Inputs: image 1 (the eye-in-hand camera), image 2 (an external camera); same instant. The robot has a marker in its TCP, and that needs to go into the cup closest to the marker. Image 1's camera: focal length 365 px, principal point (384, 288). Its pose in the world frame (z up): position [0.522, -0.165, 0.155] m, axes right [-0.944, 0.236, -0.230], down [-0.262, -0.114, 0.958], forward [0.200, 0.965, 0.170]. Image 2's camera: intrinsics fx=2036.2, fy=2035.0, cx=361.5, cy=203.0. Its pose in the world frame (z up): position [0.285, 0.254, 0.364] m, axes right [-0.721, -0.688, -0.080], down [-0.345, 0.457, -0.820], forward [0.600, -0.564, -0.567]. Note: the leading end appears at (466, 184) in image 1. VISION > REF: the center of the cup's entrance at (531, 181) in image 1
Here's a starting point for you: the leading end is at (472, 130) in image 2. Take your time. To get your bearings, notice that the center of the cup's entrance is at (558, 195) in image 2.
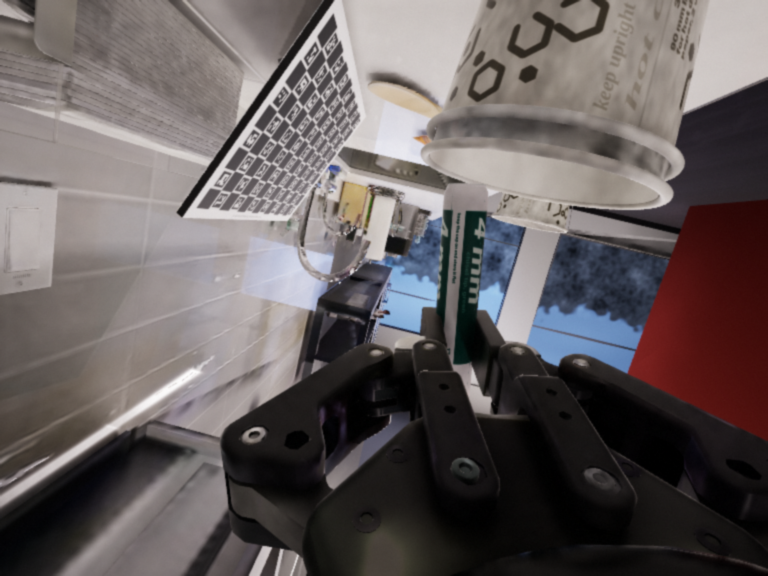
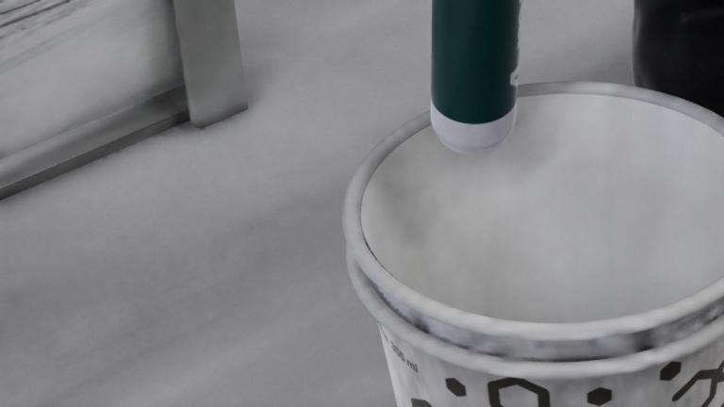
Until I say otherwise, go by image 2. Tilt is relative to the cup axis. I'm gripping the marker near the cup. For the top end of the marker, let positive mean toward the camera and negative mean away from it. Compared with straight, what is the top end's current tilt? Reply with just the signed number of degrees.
11
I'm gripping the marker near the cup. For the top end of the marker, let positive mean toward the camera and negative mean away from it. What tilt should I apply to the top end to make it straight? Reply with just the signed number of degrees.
-11
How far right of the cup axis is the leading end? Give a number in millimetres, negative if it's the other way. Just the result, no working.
-17.2
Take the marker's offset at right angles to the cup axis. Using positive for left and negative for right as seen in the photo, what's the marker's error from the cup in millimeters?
+17.2 mm
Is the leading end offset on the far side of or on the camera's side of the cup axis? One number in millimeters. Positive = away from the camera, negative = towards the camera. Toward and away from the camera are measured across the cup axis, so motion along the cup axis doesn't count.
16.7
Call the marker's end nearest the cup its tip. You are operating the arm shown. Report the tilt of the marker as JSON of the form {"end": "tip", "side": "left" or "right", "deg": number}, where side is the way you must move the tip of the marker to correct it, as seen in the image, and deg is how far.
{"end": "tip", "side": "right", "deg": 4}
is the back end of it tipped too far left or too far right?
right
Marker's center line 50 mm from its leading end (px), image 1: (456, 303)
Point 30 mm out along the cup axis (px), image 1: (509, 256)
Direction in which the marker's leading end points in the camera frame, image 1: [0.03, -0.97, -0.22]
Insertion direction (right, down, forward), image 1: [0.23, -0.96, -0.17]
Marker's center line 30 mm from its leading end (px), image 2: (476, 21)
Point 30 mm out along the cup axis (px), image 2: (554, 69)
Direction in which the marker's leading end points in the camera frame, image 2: [0.02, 0.70, 0.72]
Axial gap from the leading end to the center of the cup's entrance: 6.0 mm
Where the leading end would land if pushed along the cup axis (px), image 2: (474, 154)
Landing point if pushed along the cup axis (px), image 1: (470, 169)
